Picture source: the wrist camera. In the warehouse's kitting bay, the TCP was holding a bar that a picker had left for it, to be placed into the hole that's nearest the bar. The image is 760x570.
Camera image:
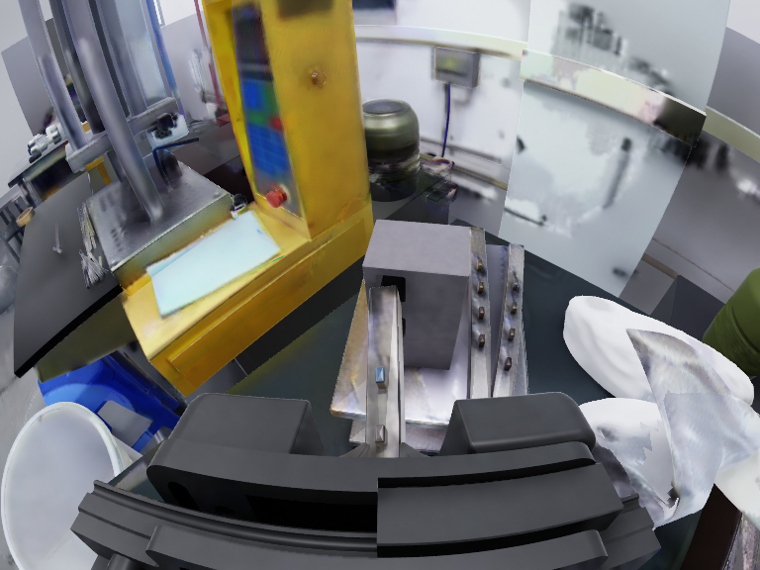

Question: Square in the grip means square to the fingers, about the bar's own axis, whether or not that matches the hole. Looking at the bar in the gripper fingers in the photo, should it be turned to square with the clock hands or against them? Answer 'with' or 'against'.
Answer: with

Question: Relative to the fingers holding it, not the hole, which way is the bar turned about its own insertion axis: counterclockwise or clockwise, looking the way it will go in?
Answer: Counterclockwise

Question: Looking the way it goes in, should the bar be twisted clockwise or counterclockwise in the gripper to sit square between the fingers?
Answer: It should be twisted clockwise in the gripper.

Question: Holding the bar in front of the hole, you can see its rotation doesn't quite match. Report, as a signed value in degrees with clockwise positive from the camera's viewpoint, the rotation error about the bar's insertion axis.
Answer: -7 degrees

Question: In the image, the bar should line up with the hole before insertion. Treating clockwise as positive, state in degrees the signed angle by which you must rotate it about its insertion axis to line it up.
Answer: +7°

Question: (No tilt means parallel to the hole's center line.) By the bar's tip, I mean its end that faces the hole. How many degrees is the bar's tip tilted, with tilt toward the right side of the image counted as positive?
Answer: -10°

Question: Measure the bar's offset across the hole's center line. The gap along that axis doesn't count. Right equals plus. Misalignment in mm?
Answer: -2.0 mm
